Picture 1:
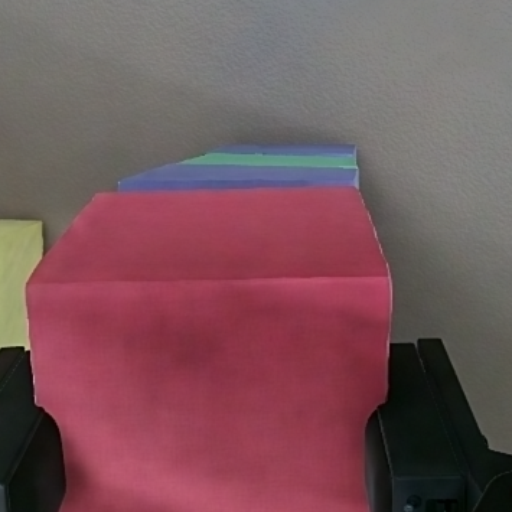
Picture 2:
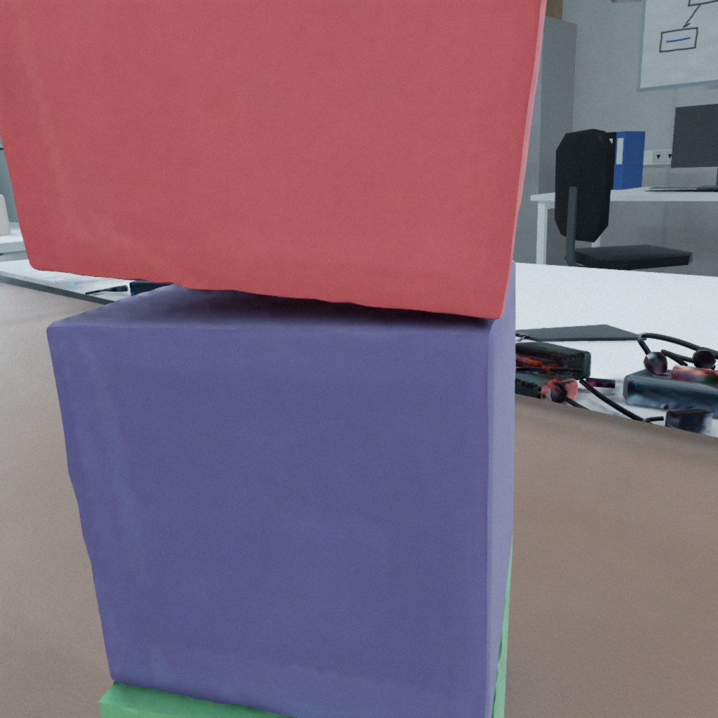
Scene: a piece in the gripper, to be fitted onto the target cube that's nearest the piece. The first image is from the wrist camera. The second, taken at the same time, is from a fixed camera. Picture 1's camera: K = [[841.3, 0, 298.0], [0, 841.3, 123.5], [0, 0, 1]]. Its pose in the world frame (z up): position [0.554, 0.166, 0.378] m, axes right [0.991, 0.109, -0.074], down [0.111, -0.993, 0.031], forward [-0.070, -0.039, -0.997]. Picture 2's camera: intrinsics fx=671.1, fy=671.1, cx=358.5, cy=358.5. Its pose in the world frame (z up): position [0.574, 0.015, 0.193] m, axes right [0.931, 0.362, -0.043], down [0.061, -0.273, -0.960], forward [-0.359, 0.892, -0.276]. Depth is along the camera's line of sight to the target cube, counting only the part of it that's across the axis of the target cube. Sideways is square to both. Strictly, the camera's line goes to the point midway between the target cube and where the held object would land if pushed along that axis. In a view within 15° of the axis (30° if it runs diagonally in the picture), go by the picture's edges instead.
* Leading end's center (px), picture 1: (230, 310)
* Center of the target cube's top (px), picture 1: (234, 301)
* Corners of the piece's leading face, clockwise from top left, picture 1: (93, 191), (357, 183), (358, 421), (108, 430)
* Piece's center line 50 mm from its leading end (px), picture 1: (217, 423)
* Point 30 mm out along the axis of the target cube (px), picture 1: (212, 335)
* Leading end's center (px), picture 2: (319, 233)
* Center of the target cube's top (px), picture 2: (322, 284)
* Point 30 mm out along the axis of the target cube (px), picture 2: (310, 85)
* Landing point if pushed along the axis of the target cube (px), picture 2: (322, 284)
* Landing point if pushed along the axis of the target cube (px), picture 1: (235, 301)

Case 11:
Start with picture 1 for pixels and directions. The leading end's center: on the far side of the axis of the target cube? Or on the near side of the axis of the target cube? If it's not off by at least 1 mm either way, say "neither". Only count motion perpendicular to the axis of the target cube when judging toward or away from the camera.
neither

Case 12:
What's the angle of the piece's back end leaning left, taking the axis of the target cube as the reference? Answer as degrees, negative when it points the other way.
-10

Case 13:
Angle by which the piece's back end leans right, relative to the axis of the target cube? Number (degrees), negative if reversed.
+10

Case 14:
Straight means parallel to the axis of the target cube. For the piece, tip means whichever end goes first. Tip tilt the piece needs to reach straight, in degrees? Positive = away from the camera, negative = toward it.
+4°

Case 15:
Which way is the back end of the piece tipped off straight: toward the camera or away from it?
The back end is tipped away from the camera.

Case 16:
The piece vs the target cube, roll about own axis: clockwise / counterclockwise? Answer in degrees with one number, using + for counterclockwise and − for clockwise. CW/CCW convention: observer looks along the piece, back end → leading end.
+1

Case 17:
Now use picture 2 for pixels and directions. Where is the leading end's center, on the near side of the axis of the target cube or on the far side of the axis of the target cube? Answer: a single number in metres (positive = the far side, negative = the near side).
-0.0002
